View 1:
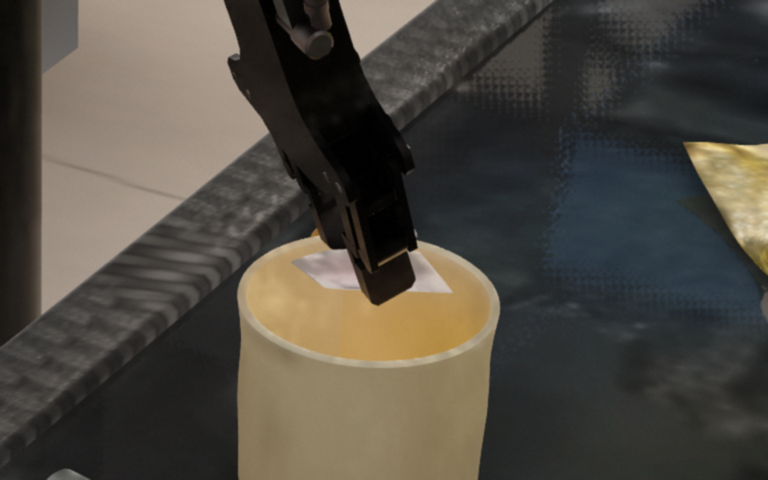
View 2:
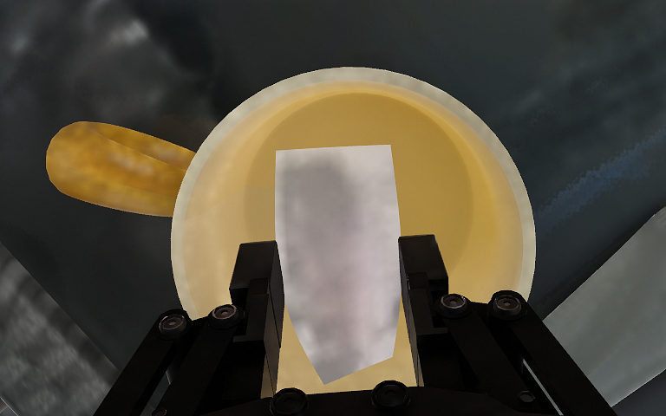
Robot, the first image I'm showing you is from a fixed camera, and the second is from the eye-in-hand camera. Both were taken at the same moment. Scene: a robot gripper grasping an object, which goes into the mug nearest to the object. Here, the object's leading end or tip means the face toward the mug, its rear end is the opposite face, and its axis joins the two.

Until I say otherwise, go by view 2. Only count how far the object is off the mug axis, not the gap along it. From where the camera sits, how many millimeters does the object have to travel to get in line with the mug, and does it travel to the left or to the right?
2.2 mm, to the right
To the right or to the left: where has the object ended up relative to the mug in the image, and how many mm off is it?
To the left, 2.2 mm
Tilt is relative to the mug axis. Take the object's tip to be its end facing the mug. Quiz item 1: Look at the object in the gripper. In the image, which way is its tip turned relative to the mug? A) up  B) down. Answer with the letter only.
B
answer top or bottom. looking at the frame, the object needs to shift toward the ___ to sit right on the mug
top
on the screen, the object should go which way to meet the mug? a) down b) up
b
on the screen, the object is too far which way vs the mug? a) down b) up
a
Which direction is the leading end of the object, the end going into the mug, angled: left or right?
left
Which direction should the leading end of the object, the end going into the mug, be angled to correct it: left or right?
right
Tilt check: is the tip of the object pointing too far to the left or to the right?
left
